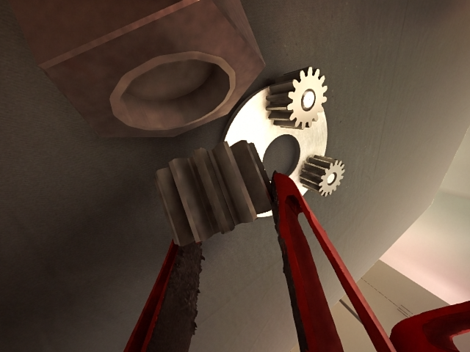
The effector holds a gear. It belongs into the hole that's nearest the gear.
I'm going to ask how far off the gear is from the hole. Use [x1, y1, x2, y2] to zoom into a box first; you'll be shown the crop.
[70, 0, 330, 260]
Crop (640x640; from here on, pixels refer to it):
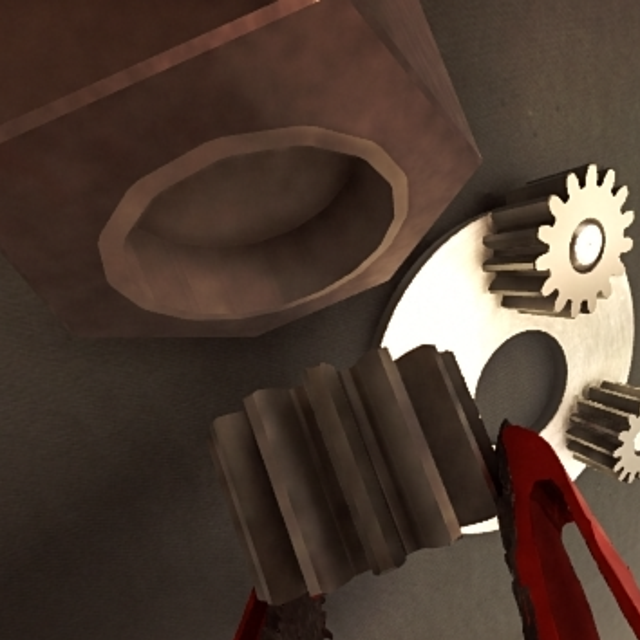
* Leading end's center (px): [338, 401]
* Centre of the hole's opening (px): [276, 252]
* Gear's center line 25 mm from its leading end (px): [390, 539]
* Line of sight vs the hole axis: 61.9 degrees
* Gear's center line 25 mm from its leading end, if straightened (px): [394, 533]
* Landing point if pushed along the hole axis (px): [276, 252]

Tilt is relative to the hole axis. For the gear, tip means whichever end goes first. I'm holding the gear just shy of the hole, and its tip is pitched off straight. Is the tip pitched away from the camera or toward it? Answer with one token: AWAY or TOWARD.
AWAY

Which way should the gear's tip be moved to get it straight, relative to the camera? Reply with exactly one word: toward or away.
toward

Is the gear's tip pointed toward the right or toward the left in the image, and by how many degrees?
Toward the right, 2.2°

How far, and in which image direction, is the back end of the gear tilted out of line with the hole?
2.2° to the left
